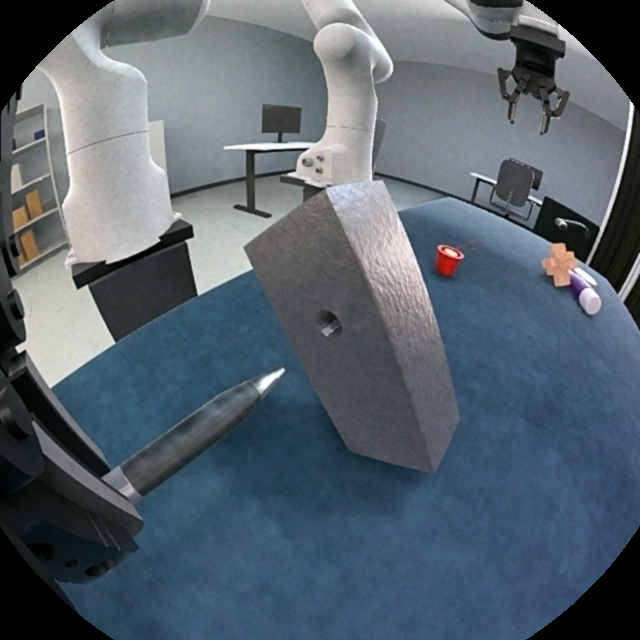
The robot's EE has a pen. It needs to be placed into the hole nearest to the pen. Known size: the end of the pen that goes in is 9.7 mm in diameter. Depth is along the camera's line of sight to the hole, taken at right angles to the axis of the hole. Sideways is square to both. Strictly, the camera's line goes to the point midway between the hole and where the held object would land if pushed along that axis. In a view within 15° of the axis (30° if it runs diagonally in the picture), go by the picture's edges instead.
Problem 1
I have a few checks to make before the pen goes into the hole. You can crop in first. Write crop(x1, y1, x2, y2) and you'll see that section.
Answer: crop(200, 260, 380, 440)
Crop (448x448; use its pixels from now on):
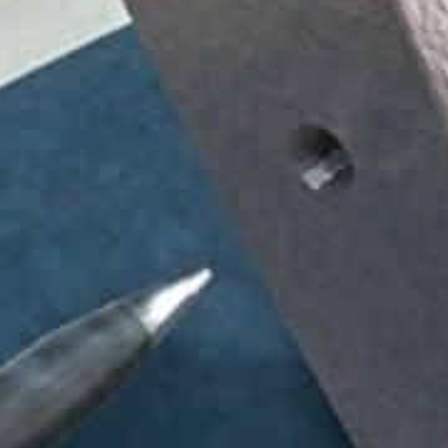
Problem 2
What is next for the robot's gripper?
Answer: Tilt the pen's back end 7° away from the camera, pivoting on its leading end. Shift the pen 2.0 mm up in the image and 8.7 mm toward the camera. Then push it straight in.
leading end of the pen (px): [203, 273]
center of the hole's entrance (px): [320, 160]
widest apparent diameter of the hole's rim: 82 px
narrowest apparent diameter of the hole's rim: 52 px
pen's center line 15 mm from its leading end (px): [115, 340]
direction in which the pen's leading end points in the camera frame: [0.58, -0.40, 0.71]
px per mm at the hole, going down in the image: 7.7
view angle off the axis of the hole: 51°
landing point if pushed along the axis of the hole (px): [298, 196]
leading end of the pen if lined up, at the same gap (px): [218, 239]
